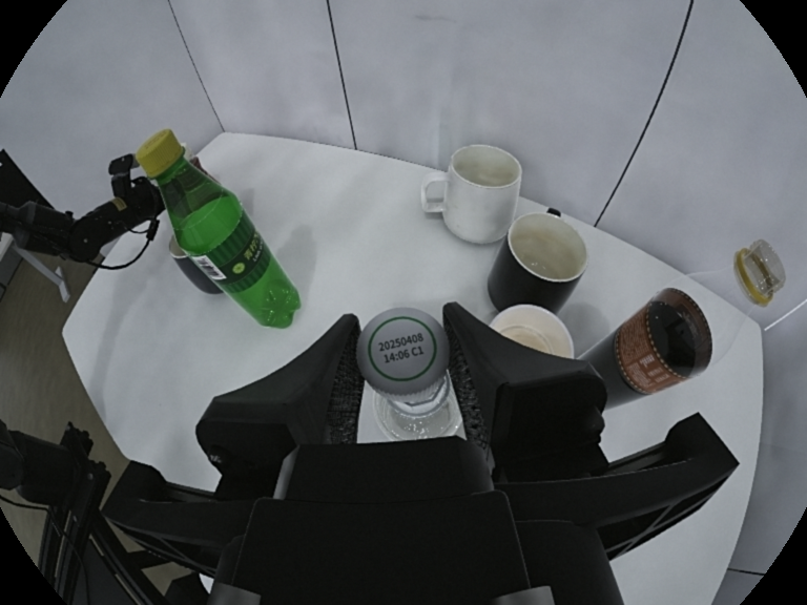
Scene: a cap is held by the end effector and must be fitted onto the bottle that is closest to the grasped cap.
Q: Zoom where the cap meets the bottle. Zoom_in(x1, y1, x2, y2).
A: zoom_in(320, 290, 480, 450)
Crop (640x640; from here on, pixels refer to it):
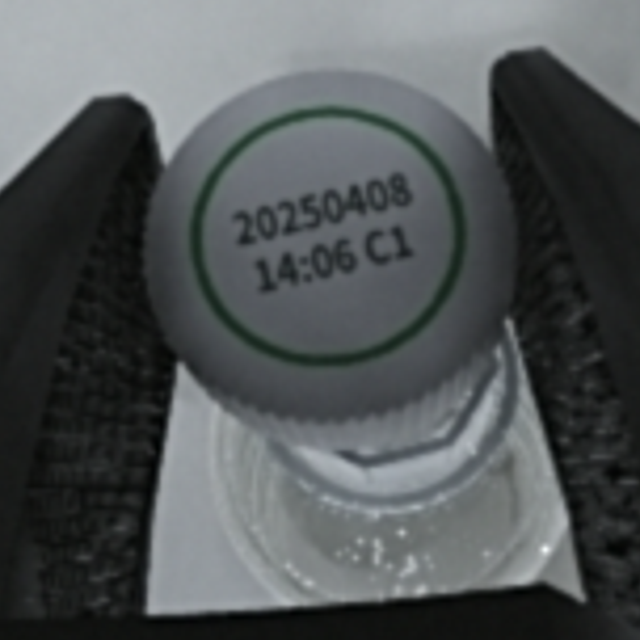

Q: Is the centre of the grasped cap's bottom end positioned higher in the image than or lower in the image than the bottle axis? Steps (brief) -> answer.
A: Leading end at (338, 283), bottle at (380, 351)
Gap along the axis ≈ 21.9 mm
Pushed straight on, it lands at (351, 341)
Its miss has a component of 10.5 px toward the top of the picture
Scale that way ≈ 9.01 px/mm
Offset = 10.5 / 9.01 = 1.2 mm
Answer: Higher

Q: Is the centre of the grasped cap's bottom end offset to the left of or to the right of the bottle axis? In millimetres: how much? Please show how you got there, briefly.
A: Leading end at (338, 283), bottle at (380, 351)
Gap along the axis ≈ 21.9 mm
Pushed straight on, it lands at (351, 341)
Its miss has a component of 29.8 px to the left
Scale that way ≈ 9.36 px/mm
Offset = 29.8 / 9.36 = 3.2 mm
Answer: Left, 3.2 mm
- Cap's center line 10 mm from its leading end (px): (330, 249)
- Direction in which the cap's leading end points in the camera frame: [0.07, 0.46, 0.89]
